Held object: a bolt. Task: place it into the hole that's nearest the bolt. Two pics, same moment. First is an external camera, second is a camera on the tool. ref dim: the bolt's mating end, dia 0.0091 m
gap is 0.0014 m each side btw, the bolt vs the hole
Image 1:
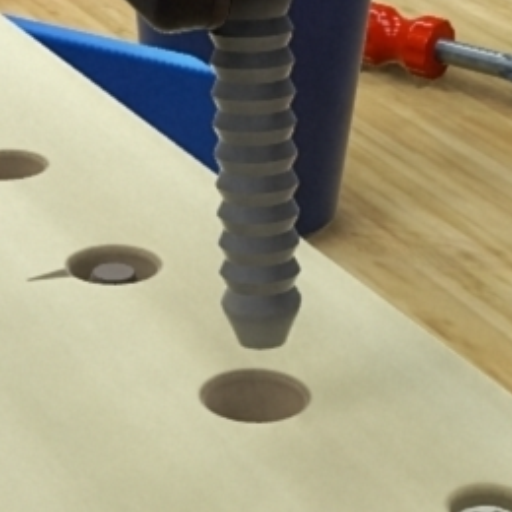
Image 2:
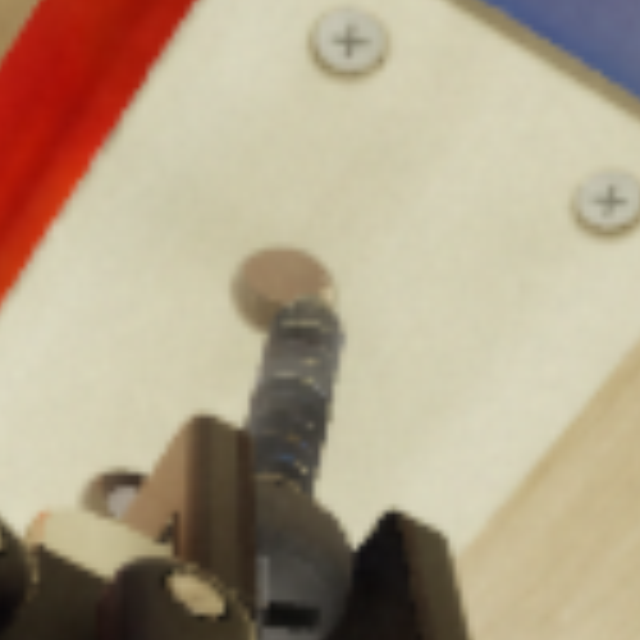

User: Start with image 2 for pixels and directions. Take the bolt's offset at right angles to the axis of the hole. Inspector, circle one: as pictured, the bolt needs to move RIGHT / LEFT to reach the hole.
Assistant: Left

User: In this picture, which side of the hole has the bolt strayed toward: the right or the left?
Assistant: It has strayed toward the right.

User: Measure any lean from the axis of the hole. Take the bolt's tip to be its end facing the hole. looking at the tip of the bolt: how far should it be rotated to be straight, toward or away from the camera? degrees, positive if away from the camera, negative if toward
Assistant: +7°

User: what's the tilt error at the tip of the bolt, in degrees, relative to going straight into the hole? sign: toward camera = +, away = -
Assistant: +7°

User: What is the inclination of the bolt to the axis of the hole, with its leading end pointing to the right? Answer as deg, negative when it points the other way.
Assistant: 2

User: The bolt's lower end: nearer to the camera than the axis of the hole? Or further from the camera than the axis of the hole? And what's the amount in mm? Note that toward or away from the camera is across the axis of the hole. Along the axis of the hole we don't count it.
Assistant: 3.6 mm nearer

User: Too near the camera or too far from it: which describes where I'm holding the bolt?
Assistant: Too near the camera.
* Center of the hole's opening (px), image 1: (255,394)
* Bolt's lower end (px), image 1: (262,340)
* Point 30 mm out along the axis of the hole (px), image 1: (263,157)
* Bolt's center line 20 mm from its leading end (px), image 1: (256,169)
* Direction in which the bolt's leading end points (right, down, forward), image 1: [0.02, 0.96, 0.29]
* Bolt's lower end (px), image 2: (311,312)
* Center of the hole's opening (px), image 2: (283,294)
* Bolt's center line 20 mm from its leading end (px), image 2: (287,417)
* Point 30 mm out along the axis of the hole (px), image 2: (260,424)
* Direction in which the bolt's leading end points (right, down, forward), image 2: [0.10, -0.44, 0.89]
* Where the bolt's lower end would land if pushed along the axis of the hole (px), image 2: (317,274)
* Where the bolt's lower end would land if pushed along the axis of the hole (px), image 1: (259,416)

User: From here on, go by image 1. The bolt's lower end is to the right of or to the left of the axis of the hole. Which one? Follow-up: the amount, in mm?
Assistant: 0.7 mm right

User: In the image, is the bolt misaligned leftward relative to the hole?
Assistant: No

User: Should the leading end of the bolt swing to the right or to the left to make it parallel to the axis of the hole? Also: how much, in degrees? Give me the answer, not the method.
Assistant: 4 deg left

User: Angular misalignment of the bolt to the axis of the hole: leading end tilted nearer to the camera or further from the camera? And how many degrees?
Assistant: 6 deg nearer

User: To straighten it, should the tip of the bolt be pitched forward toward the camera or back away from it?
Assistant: The tip should be pitched back away from the camera.
